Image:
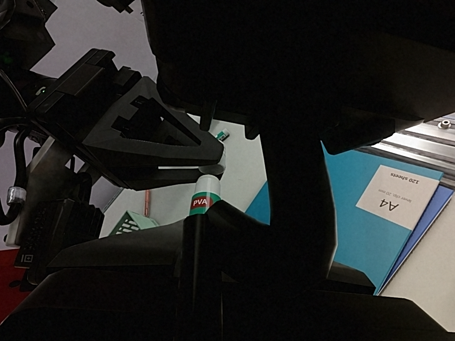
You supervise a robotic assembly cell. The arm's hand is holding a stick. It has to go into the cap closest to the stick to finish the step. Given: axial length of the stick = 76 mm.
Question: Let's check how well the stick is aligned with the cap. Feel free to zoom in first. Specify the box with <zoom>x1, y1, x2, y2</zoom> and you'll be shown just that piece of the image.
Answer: <zoom>140, 130, 240, 230</zoom>
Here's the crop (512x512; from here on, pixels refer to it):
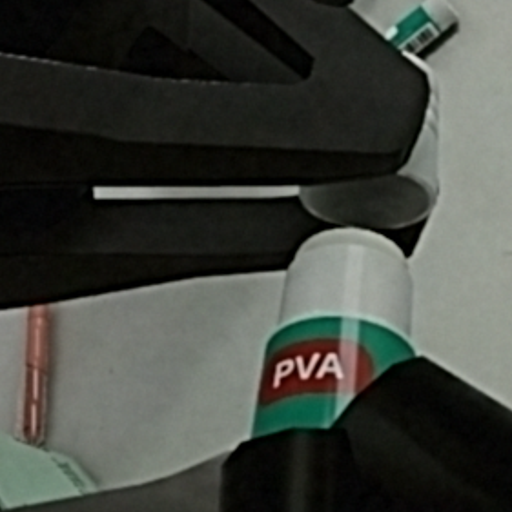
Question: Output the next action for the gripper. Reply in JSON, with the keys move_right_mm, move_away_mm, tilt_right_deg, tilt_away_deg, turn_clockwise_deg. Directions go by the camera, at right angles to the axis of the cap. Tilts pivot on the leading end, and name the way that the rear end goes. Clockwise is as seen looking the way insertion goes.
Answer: {"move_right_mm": 1.7, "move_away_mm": -0.4, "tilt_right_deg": 2, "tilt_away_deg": 14, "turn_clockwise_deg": 0}
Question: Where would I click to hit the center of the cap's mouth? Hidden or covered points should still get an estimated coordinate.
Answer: (368, 199)
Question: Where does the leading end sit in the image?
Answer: (352, 262)
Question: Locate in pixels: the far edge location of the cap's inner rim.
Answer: (366, 227)
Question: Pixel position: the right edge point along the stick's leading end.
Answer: (409, 267)
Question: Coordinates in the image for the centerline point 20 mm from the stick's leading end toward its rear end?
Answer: (338, 386)
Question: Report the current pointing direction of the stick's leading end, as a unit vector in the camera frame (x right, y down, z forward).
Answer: [0.02, -0.74, 0.68]
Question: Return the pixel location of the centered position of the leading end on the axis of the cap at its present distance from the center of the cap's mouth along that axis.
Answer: (364, 262)
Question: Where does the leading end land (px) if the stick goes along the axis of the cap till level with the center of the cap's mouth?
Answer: (355, 199)
